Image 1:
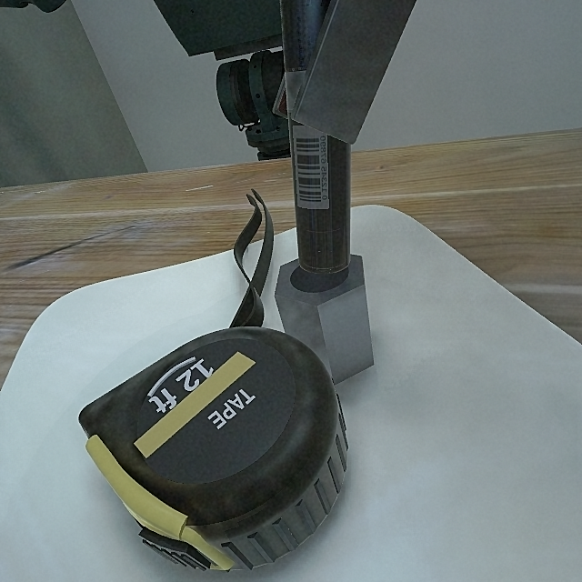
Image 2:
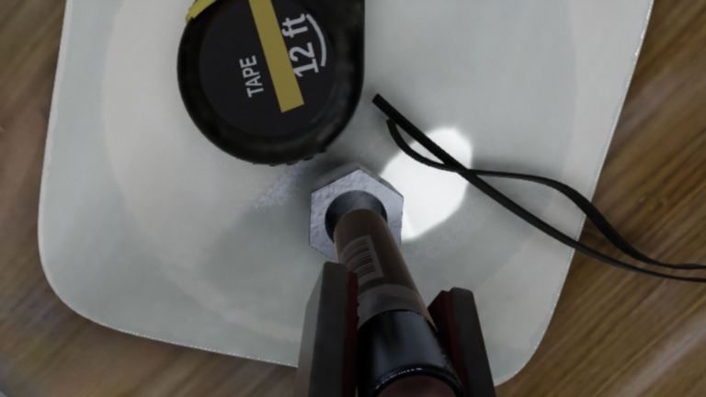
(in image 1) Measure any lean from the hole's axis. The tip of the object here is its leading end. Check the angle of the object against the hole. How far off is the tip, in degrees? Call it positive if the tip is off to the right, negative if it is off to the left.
-7.7°
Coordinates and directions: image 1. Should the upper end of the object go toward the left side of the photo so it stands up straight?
Yes
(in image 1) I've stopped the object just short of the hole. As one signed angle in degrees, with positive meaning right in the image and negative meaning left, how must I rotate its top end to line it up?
-7.7°
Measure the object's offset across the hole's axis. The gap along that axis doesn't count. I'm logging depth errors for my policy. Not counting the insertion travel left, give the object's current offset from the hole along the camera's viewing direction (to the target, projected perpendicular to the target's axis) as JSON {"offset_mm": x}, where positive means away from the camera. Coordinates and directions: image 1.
{"offset_mm": 2.9}
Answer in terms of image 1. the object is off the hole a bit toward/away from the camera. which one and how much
away, 2.9 mm
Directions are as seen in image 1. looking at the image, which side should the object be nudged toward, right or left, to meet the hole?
left
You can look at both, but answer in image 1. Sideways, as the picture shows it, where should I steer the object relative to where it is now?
Further left
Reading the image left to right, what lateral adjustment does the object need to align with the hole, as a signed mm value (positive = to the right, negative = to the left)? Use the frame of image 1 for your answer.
-2.5 mm
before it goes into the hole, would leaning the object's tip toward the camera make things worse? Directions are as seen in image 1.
yes
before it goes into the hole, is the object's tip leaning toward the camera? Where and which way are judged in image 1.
yes
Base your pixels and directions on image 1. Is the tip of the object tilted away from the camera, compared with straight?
No
